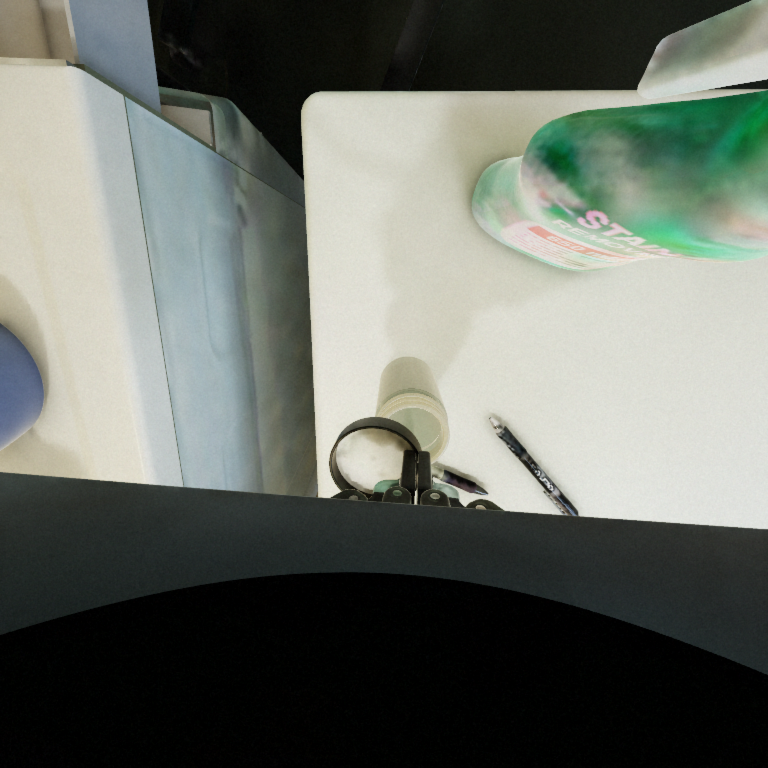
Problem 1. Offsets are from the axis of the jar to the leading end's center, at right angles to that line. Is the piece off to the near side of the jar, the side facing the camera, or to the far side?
far

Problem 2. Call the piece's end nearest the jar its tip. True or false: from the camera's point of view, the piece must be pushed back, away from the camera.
False

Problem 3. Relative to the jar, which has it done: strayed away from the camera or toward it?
away

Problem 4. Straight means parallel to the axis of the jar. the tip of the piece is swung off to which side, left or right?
right

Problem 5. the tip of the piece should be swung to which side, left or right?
left

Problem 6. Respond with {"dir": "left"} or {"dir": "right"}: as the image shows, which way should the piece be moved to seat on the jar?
{"dir": "right"}

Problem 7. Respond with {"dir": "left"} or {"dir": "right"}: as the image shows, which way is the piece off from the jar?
{"dir": "left"}
